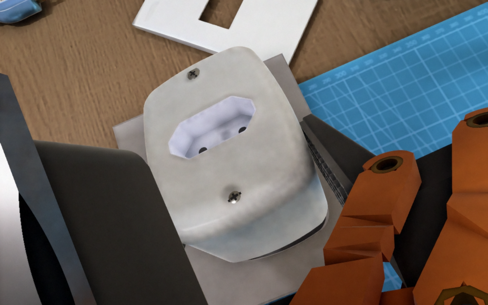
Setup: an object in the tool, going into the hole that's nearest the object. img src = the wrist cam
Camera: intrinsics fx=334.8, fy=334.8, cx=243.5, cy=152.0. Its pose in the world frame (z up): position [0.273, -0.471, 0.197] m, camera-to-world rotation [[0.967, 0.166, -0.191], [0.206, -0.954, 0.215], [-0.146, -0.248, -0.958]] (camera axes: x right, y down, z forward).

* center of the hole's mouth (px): (254, 177)
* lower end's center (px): (251, 175)
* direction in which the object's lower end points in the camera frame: [0.35, 0.46, 0.81]
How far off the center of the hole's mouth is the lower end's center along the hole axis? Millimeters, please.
Unclear when looking along the axis: probably 2 to 21 mm. A look from the side would settle it.
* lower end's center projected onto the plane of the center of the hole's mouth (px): (254, 180)
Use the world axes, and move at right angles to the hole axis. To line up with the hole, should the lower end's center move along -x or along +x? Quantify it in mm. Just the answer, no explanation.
0 mm
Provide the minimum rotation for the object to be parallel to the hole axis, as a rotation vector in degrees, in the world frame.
[11, 15, 0]
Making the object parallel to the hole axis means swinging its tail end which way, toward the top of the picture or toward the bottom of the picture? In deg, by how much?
down, 14.1°
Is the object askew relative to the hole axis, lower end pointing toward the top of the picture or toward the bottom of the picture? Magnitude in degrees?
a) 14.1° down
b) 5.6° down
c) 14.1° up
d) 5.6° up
a
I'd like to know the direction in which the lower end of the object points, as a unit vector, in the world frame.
[0.26, -0.19, -0.95]
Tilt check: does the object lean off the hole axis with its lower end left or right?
right
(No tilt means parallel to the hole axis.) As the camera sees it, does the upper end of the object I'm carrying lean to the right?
No
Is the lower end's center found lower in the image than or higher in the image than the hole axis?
lower
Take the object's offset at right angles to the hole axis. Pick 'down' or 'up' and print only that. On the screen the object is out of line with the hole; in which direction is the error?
down
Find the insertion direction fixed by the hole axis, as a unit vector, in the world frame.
[0.00, 0.00, -1.00]
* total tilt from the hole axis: 19.0°
